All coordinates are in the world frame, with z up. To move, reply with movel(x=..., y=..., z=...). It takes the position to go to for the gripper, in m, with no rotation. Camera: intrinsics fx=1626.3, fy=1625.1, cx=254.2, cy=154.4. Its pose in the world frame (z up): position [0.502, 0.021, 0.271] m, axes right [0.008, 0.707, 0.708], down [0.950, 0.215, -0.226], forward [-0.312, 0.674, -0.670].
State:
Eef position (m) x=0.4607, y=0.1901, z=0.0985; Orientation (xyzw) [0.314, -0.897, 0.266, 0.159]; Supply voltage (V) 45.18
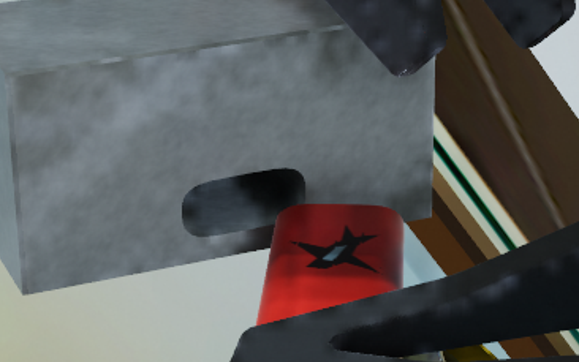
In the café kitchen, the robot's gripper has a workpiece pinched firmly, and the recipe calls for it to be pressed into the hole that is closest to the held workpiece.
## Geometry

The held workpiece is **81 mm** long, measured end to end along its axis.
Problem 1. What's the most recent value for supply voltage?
45.18 V
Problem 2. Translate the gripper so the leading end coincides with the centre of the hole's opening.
movel(x=0.4575, y=0.1746, z=0.0895)
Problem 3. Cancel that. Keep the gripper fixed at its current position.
movel(x=0.4607, y=0.1901, z=0.0985)
